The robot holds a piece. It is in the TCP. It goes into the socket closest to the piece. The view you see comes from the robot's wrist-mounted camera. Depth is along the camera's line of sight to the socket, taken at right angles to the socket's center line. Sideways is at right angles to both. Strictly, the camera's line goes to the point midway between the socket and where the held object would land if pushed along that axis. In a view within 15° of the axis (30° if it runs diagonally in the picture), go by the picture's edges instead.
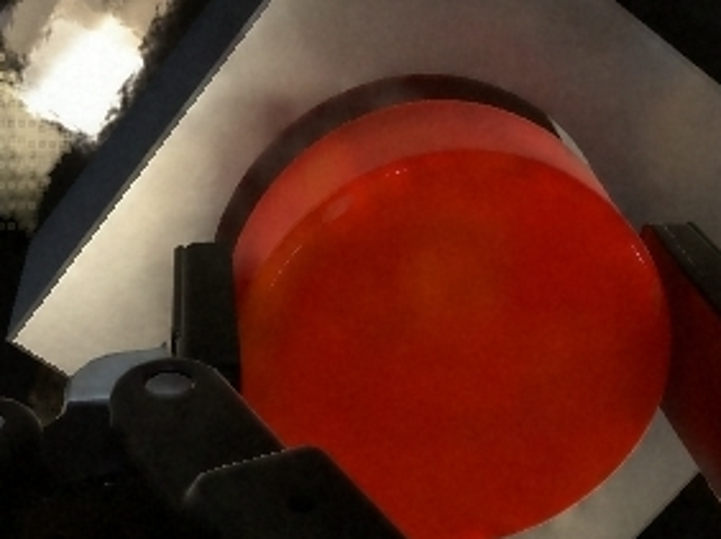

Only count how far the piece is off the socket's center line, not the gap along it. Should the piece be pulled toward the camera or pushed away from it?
pulled

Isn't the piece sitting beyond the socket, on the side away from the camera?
Yes

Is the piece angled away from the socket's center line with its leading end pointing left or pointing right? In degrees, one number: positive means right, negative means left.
2

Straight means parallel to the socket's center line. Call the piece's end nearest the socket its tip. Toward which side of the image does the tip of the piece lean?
Right
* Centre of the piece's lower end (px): (423, 291)
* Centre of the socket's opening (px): (409, 270)
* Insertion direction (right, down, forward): [-0.06, -0.32, 0.95]
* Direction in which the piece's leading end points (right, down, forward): [-0.03, -0.32, 0.95]
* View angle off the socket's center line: 26°
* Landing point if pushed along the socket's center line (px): (420, 286)
